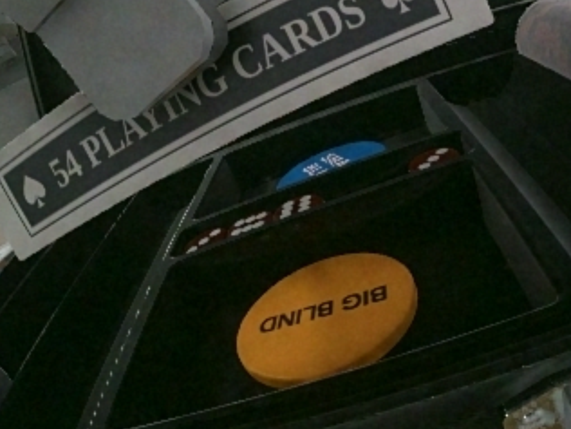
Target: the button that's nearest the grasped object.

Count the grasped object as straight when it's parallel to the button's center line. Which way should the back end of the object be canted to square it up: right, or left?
It should be canted right.
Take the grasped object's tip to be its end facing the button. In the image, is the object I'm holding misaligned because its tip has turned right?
Yes
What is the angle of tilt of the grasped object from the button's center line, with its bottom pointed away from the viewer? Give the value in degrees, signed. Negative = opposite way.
-8
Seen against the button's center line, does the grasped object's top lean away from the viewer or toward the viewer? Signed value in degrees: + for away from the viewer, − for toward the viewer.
8
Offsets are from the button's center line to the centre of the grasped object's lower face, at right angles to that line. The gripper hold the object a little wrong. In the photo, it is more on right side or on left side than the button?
Right side
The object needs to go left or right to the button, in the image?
Left
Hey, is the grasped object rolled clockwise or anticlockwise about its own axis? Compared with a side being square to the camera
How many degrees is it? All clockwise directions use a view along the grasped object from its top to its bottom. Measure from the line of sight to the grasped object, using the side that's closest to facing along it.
clockwise, 13°
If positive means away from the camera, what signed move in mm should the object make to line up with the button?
+5 mm
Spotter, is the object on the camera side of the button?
Yes
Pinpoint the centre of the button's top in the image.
(321, 308)
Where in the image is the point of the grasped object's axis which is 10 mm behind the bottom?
(233, 73)
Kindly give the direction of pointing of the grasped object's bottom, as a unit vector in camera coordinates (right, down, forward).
[0.42, 0.83, 0.37]
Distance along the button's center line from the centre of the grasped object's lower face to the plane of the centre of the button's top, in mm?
52 mm
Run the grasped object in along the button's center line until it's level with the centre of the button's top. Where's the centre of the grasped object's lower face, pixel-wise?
(342, 309)
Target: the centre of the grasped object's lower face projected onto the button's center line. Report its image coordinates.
(233, 121)
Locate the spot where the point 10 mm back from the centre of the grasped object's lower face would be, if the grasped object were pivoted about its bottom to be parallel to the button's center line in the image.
(235, 72)
